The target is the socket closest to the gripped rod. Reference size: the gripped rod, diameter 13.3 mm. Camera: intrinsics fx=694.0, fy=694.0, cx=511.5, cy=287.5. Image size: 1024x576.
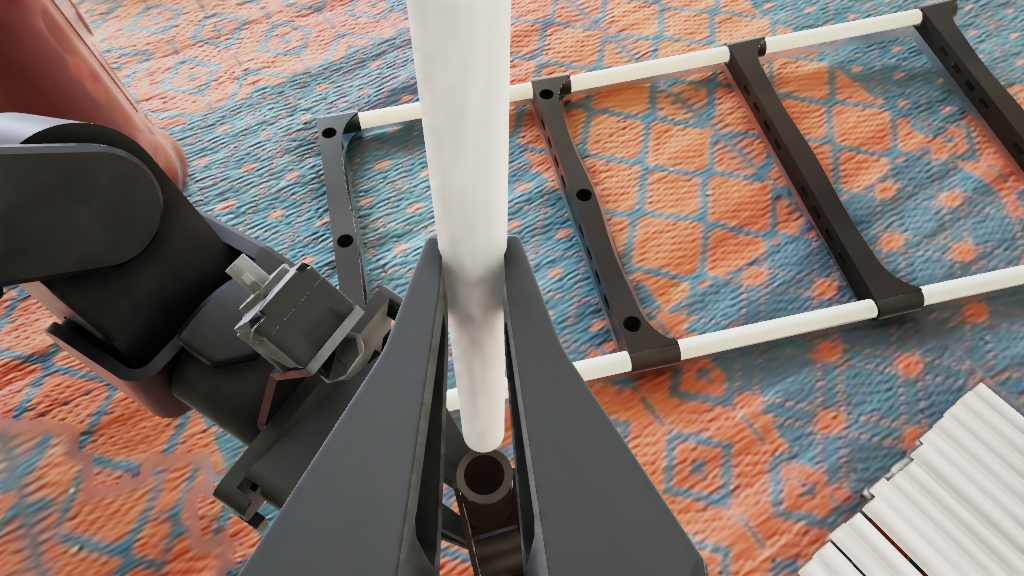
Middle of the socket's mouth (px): [484, 474]
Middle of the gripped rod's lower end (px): [483, 432]
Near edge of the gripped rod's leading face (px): [485, 452]
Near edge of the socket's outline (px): [485, 495]
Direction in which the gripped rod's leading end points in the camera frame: [-0.01, 0.52, 0.85]
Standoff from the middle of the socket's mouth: 13.1 mm
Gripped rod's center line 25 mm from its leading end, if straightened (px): [481, 401]
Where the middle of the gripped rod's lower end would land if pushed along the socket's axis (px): [484, 446]
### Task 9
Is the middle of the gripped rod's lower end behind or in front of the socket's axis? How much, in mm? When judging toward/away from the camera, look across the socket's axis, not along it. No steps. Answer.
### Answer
9.8 mm behind
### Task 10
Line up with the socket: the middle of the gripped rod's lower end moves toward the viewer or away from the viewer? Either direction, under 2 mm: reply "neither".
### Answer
Toward
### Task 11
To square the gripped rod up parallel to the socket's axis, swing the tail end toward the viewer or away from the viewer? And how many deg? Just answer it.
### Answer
1° away
